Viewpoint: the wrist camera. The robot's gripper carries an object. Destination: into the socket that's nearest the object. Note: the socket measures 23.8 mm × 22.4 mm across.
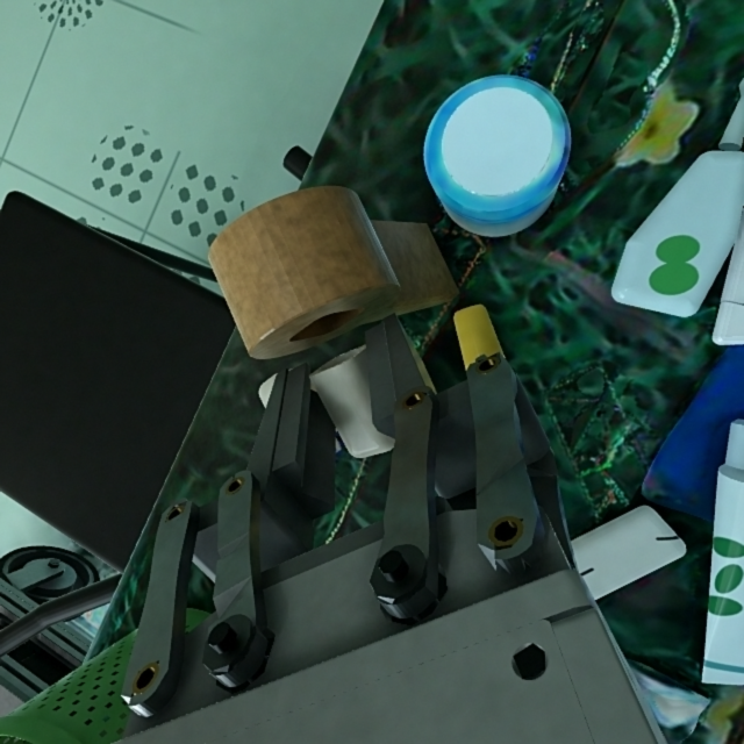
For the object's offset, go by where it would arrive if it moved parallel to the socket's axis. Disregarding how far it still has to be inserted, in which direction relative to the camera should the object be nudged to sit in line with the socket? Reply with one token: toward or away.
toward
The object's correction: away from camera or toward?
Toward the camera.
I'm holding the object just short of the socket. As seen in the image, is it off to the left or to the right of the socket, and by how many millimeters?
To the left, 0.6 mm
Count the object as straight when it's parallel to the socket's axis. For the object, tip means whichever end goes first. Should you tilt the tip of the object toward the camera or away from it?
away
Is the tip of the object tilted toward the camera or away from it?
toward
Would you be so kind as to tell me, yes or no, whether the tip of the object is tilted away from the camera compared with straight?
No
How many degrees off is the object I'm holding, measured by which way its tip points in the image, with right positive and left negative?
-3.8°
